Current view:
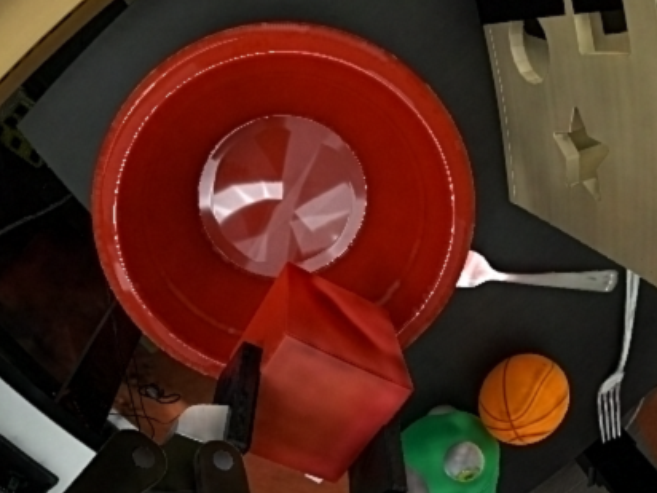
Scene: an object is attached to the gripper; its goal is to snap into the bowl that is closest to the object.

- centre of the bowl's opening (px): (287, 231)
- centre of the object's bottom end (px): (308, 333)
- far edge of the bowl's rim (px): (309, 371)
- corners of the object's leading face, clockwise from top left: (286, 259), (388, 308), (326, 395), (229, 355)
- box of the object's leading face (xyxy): [229, 259, 388, 395]
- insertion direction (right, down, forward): [-0.10, -0.22, 0.97]
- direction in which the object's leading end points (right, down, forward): [-0.12, -0.22, 0.97]
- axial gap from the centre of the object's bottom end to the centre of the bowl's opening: 32.6 mm
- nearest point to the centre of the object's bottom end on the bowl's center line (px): (291, 260)
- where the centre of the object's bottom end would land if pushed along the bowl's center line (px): (302, 296)
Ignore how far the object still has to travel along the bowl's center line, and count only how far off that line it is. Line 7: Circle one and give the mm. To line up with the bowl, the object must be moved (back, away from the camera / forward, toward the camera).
Forward, toward the camera, 31.8 mm
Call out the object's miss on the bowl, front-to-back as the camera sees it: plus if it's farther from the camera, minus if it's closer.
+31.8 mm
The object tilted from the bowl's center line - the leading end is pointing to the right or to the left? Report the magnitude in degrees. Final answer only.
left, 1 degree
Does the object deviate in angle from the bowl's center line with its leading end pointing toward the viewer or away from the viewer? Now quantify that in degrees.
0 degrees
